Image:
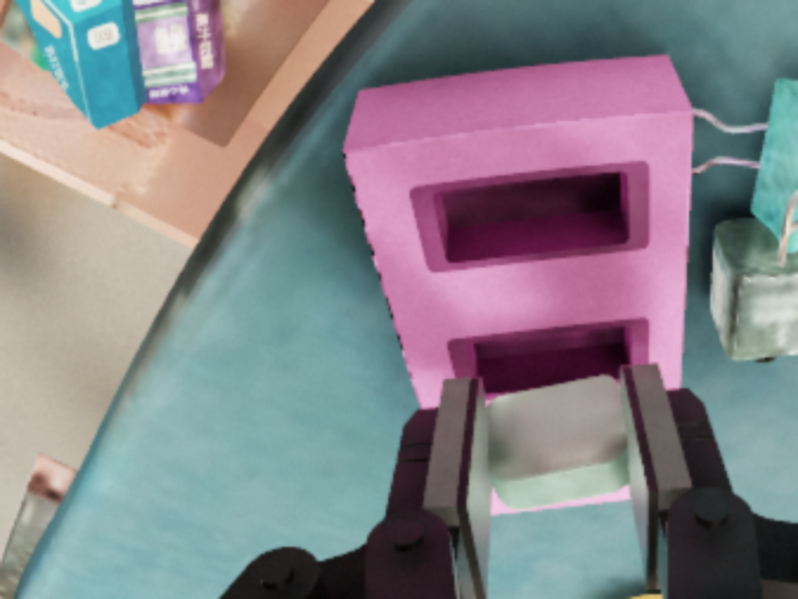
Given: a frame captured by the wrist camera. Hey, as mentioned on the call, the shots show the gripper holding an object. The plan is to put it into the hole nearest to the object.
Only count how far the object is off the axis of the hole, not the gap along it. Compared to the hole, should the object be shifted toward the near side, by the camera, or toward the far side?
Toward the near side, 3.0 mm.
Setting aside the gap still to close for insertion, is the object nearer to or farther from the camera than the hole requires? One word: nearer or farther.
farther
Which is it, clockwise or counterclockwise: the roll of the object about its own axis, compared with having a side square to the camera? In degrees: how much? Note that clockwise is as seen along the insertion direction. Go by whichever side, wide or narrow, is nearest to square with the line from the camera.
Counterclockwise, 9°
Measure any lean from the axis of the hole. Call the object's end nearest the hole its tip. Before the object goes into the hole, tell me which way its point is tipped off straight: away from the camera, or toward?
Away
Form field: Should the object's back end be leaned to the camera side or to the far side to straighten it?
The back end should be leaned 2° to the far side.
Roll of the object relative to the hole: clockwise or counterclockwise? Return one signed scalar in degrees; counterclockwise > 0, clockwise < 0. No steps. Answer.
+8
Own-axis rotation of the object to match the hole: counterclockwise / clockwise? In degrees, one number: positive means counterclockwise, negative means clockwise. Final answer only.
-8
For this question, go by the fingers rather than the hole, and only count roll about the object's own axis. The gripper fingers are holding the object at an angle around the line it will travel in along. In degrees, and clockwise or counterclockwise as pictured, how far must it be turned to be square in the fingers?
9 degrees, clockwise
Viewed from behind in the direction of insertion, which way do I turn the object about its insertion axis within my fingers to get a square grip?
Clockwise
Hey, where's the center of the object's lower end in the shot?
(555, 401)
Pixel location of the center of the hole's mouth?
(551, 361)
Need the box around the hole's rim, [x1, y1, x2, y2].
[465, 325, 631, 395]
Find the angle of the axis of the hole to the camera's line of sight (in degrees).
47°
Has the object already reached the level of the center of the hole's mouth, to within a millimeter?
No
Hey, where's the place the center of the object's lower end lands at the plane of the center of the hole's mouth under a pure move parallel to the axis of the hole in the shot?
(551, 371)
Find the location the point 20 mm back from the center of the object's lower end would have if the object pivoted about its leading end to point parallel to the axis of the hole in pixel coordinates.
(563, 484)
